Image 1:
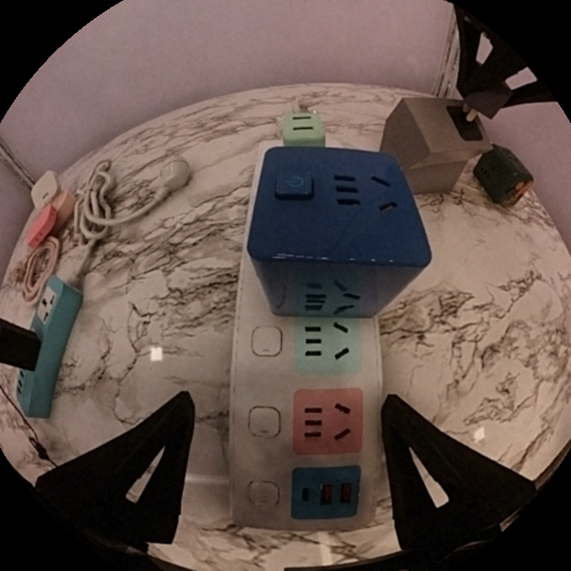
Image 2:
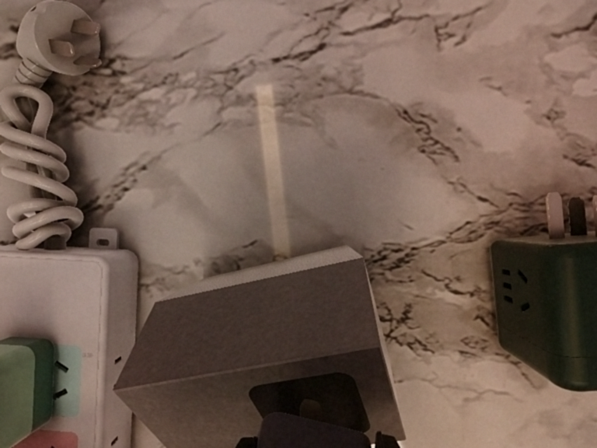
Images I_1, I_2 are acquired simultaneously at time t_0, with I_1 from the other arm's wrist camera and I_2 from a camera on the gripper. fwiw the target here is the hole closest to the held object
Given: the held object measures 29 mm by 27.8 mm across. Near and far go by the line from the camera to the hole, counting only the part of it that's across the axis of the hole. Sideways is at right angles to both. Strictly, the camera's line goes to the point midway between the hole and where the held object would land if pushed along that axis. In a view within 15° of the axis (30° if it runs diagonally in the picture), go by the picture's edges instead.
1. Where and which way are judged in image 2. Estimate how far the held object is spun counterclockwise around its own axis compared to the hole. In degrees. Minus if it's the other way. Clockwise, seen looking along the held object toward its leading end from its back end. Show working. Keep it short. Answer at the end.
Across its leading end, its midline runs from x=296, y=416 to x=313, y=421
Matched to the hole, that would run from x=296, y=421 to x=313, y=417
So it's rolled about 32° clockwise
=> -32
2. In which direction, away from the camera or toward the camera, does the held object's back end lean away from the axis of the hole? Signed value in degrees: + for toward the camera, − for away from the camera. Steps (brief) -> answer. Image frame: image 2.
If it were straight, the held object would be seen about 60° from end-on
It's seen about 42° from end-on
Its back end leans 60 - 42 = 18° toward the camera, so its leading end points away from the camera
=> 18
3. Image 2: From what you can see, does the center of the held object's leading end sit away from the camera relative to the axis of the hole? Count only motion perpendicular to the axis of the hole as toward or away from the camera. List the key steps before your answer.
Image 2: leading end at x=304, y=419, hole at x=311, y=411
Image 1: leading end at x=465, y=115, hole at x=465, y=122
Let g be the gap along the axis, d the offset away from image 2's camera, and s the offset to the right in image 2
s ≈ -2.0 mm
In image 2 it looks 2.1 mm out along the axis: 0.86 g + 0.51 d = 2.1
In image 1 it looks 4.4 mm out along the axis: 0.81 g - 0.34 d + 0.47 s = 4.4
Solving: g = 4.9 mm, d = -4.1 mm
=> No
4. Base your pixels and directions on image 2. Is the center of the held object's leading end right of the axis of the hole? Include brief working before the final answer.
Leading end at x=304, y=419, hole at x=311, y=411
Gap along the axis ≈ 4.9 mm
Pushed straight in, it lands at x=305, y=403
Its miss has a component of 6.5 px left
Scale that way ≈ 3.25 px/mm
Offset = 6.5 / 3.25 = 2.0 mm
=> No
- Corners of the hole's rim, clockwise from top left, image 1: x=444, y=105, x=467, y=107, x=484, y=140, x=462, y=141
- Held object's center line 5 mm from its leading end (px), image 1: x=468, y=112
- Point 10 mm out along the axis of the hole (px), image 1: x=472, y=118
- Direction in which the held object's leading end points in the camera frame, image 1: [0.04, 0.16, 0.99]
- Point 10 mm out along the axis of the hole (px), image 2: x=311, y=444
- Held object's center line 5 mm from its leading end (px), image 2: x=304, y=432
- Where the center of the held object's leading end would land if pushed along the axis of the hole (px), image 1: x=462, y=118
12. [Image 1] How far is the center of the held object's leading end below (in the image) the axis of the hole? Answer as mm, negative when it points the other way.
-4.5
